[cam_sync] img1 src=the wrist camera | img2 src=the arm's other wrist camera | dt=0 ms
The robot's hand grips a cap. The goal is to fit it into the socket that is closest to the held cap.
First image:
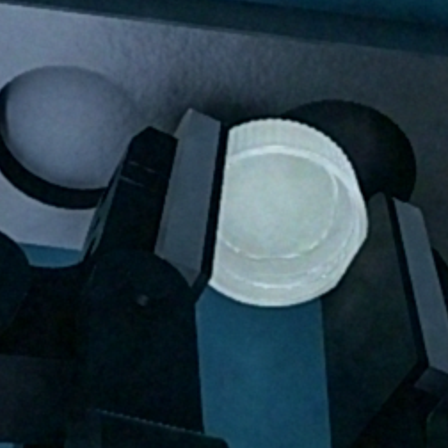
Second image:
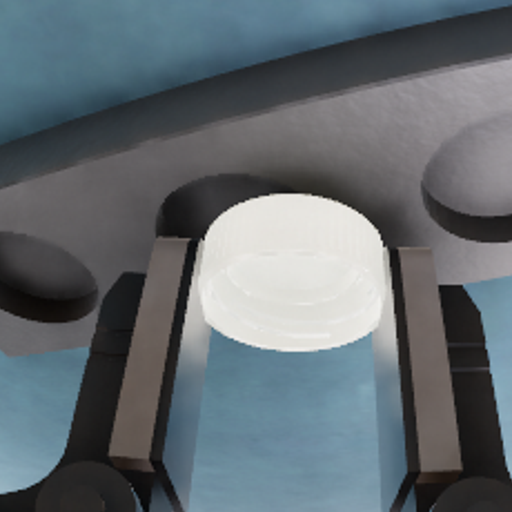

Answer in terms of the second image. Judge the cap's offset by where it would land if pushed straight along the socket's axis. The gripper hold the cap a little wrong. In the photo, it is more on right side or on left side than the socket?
Right side
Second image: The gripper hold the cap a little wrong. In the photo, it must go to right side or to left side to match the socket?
Left side
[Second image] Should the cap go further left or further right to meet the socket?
left
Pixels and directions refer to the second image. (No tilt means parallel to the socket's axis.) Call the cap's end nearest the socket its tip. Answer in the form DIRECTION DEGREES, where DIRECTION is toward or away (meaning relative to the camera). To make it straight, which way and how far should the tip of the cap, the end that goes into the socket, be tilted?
away 4
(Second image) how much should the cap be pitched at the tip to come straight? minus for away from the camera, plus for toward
-4°
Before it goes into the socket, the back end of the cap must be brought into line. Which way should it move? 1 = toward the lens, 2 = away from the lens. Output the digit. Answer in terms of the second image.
1
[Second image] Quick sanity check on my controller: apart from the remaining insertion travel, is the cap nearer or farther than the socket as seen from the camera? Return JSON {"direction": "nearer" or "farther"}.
{"direction": "nearer"}
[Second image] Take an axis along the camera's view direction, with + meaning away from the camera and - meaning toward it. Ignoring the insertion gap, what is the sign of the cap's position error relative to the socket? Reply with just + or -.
-
